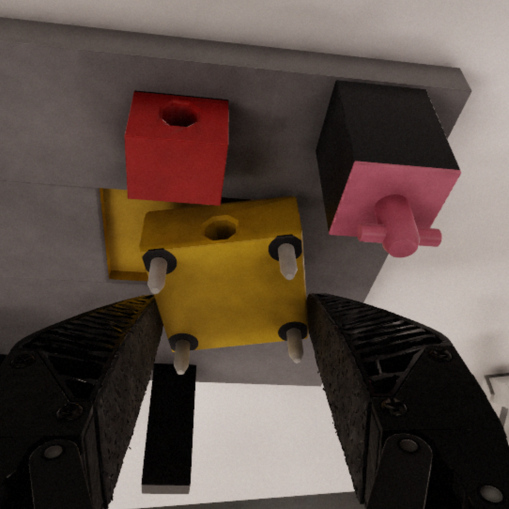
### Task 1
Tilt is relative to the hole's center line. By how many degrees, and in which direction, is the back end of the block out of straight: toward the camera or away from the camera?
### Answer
9°, toward the camera

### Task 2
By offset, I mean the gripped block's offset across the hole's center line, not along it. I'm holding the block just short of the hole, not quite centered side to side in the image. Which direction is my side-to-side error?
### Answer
Rightward.

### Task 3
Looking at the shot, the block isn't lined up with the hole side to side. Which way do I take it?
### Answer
Left

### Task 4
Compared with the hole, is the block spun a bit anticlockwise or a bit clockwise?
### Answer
anticlockwise

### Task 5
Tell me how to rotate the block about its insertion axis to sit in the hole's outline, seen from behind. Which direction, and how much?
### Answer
Clockwise, 13 degrees

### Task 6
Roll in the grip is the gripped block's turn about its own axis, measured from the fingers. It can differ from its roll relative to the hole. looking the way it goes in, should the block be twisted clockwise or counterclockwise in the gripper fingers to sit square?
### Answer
clockwise

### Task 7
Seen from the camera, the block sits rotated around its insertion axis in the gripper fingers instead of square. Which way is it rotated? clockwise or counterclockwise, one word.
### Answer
counterclockwise

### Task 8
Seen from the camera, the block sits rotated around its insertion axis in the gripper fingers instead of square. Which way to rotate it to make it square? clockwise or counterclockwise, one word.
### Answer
clockwise
